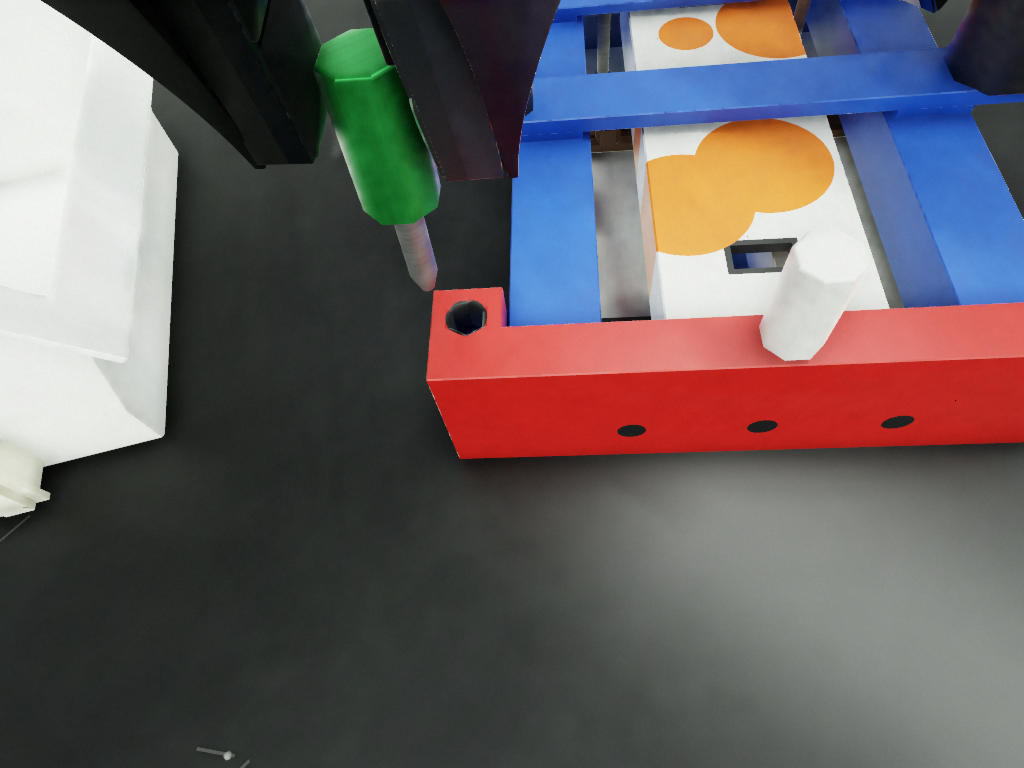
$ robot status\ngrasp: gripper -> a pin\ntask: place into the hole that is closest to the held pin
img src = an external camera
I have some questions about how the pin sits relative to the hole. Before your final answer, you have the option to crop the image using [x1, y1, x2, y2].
[310, 140, 530, 360]
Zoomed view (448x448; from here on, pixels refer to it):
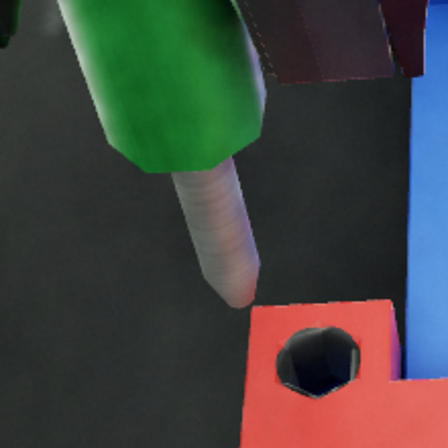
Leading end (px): [240, 299]
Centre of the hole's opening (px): [318, 359]
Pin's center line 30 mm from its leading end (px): [174, 71]
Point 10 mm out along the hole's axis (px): [303, 303]
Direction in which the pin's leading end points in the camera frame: [0.09, 0.55, 0.83]
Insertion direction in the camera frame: [0.10, 0.49, 0.87]
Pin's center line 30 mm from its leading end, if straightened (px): [169, 87]
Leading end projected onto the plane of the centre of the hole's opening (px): [252, 335]

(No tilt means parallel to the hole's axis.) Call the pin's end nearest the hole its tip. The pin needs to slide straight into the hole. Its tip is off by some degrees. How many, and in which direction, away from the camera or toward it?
3 degrees, toward the camera.

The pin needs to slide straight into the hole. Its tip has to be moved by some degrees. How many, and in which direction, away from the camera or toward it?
3 degrees, away from the camera.

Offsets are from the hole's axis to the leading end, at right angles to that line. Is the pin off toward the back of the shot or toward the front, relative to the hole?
Toward the back

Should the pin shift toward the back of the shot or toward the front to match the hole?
Toward the front

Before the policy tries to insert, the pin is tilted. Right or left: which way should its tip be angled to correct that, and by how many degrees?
Right, 2 degrees

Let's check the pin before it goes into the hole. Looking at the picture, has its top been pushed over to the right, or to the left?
Right
